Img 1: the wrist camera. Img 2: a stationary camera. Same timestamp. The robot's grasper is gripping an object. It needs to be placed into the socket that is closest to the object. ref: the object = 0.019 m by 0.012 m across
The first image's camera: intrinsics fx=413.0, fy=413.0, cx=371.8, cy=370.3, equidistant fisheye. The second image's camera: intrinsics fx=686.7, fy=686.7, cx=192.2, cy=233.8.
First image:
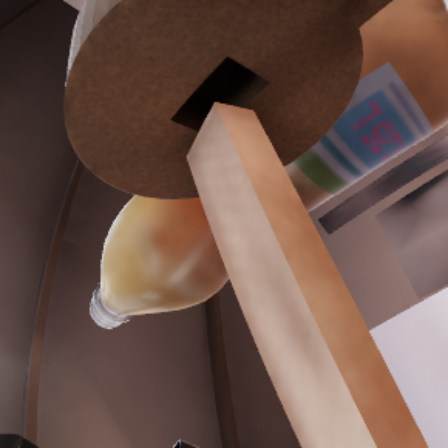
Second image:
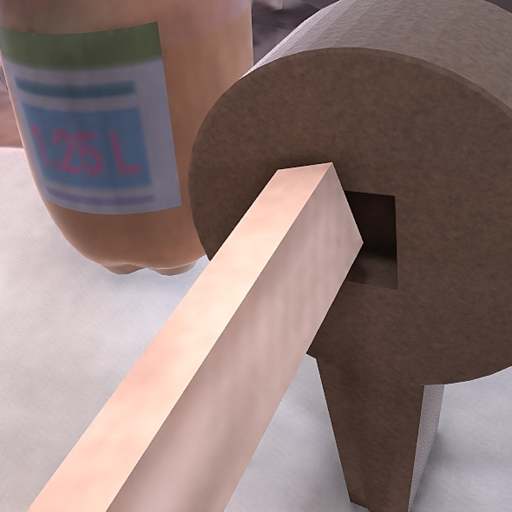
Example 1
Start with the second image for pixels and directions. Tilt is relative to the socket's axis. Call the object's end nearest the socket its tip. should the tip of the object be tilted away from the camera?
yes
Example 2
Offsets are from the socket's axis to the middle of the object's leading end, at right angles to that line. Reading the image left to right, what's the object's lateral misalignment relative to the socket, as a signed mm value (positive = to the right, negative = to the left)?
-9.7 mm
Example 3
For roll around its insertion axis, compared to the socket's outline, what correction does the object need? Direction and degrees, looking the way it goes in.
Clockwise 14°
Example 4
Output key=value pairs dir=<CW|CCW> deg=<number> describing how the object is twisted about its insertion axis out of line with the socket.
dir=CCW deg=14
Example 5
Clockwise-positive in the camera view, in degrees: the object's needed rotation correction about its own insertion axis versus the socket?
14°
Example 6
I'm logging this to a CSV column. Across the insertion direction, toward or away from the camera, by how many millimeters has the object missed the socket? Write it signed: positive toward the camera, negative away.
3.8
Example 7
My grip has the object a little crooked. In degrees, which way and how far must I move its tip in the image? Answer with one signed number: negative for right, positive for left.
-2°
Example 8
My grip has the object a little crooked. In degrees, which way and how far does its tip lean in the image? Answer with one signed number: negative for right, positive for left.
2°
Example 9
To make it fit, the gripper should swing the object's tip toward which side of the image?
Right
